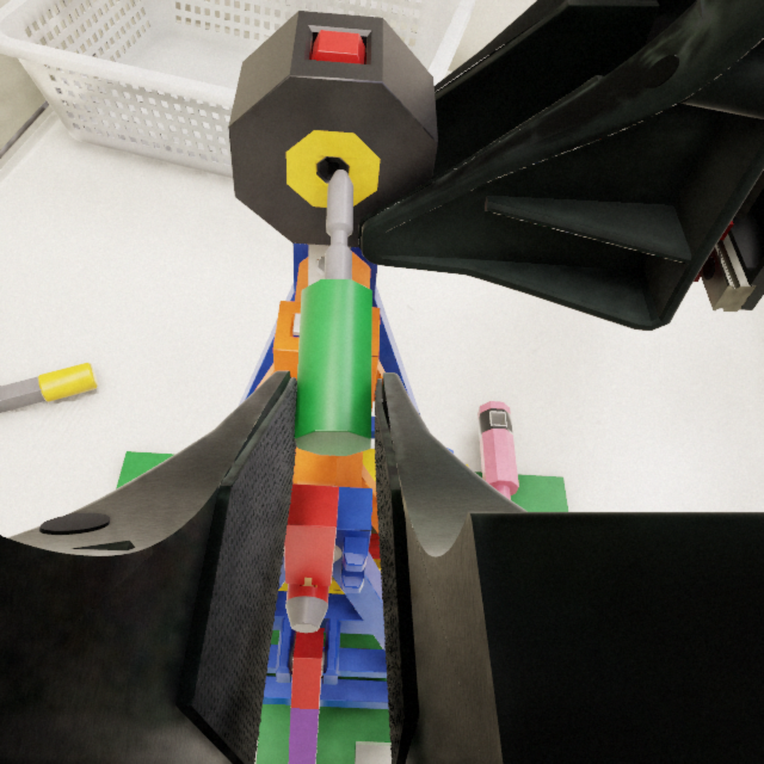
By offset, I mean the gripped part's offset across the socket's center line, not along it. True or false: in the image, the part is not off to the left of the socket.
True
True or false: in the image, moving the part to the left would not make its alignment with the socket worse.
True
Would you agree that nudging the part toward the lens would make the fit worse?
Yes
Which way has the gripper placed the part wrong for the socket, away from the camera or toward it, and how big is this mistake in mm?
Toward the camera, 2.2 mm.
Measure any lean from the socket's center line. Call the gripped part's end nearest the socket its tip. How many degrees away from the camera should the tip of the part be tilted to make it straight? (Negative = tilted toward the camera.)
13°
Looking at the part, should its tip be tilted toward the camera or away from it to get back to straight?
away
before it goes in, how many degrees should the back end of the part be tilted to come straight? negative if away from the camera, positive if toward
+13°
